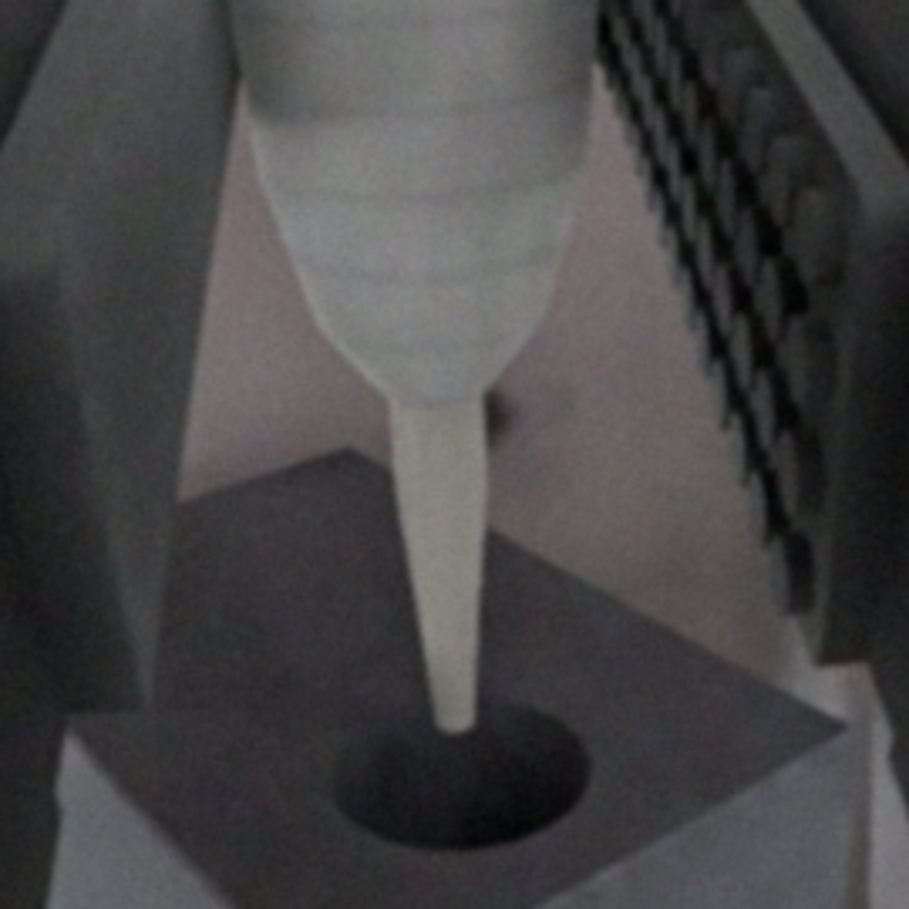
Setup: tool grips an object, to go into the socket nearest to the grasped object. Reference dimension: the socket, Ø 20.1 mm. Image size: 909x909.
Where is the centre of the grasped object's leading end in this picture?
(455, 722)
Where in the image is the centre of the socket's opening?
(459, 769)
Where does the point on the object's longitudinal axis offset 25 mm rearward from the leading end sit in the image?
(438, 428)
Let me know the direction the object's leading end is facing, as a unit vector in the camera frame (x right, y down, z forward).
[0.04, 0.97, 0.25]
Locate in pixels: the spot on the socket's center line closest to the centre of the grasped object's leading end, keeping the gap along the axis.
(457, 744)
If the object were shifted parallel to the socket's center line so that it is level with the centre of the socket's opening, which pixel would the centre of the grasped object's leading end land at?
(456, 747)
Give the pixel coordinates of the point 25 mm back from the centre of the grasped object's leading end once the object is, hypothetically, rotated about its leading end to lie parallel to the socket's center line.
(438, 429)
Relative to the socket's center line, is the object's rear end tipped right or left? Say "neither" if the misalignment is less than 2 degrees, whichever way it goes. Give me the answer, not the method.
neither
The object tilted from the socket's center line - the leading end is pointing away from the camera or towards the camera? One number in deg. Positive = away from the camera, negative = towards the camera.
0
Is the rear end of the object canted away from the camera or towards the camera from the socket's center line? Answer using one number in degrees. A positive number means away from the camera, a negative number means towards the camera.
0
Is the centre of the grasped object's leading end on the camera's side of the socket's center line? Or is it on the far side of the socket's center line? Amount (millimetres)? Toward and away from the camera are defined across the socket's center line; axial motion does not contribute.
3.0 mm to the far side
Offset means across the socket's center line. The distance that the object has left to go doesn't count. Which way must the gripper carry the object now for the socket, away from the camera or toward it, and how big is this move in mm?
Toward the camera, 3.0 mm.
